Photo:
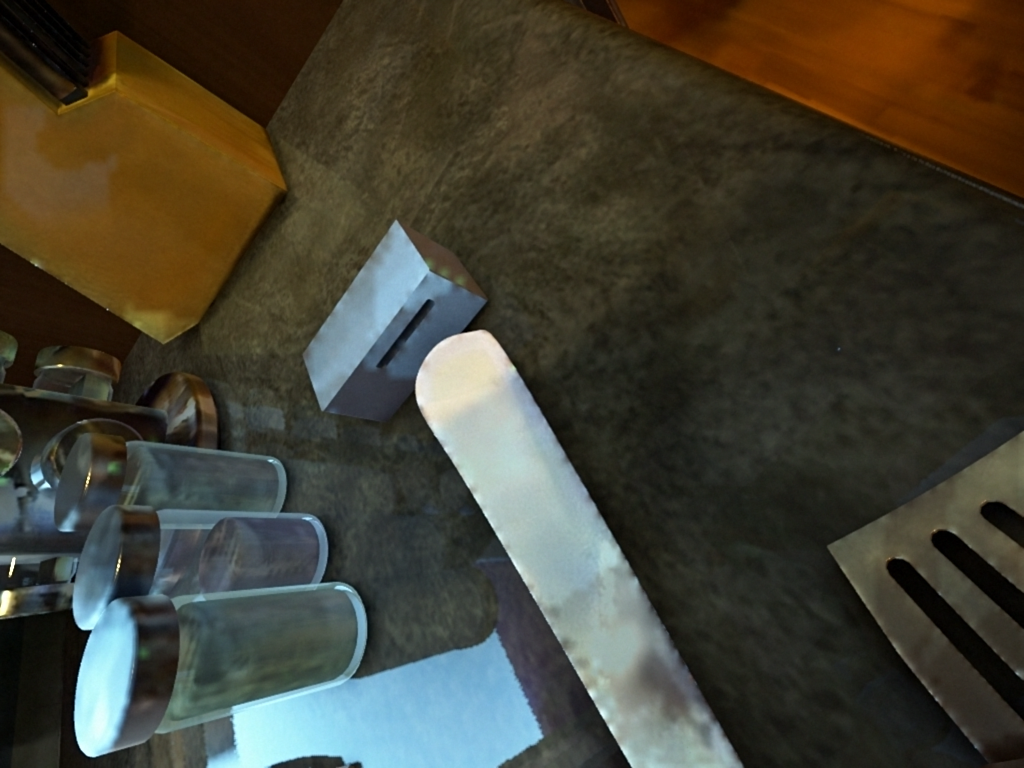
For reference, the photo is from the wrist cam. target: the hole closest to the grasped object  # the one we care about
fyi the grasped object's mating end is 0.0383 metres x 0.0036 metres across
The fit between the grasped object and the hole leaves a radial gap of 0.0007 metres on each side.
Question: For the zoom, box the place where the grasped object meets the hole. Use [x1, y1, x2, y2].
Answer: [300, 260, 770, 730]
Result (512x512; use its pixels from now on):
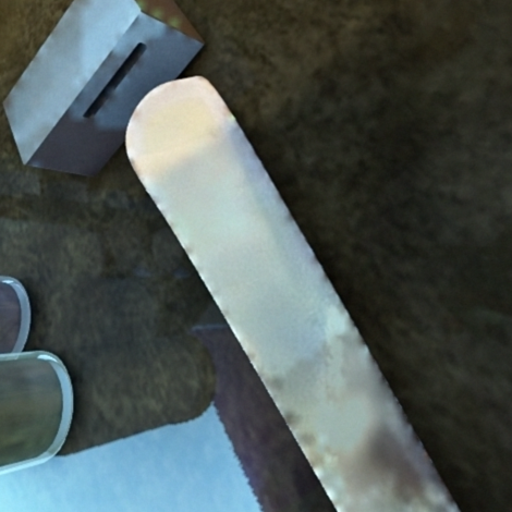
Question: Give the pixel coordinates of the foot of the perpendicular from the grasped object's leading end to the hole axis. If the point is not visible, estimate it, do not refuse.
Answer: (131,113)
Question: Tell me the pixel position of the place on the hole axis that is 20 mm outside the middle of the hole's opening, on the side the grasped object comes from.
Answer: (133,116)
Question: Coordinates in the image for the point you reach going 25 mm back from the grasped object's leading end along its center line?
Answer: (182,138)
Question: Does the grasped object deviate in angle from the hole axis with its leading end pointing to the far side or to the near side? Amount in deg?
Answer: 1 degree to the far side
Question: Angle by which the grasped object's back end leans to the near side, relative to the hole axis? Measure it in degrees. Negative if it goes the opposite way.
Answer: 1
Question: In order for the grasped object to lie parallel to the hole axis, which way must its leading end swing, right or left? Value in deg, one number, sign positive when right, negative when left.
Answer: 0
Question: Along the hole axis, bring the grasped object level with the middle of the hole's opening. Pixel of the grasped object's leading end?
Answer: (136,60)
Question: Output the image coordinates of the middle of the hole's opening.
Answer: (114,82)
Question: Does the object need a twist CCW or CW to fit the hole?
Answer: It needs a 21° twist CCW.
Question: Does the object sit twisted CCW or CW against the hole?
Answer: It sits twisted 21° CW.
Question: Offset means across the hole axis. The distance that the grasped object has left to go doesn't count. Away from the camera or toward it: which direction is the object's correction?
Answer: Away from the camera.
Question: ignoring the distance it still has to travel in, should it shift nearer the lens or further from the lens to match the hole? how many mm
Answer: further from the lens, 4.5 mm
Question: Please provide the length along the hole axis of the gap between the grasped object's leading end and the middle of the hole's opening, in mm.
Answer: 18.6
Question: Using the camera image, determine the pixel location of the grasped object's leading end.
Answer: (154,91)
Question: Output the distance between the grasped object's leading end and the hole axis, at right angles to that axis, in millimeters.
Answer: 12.1
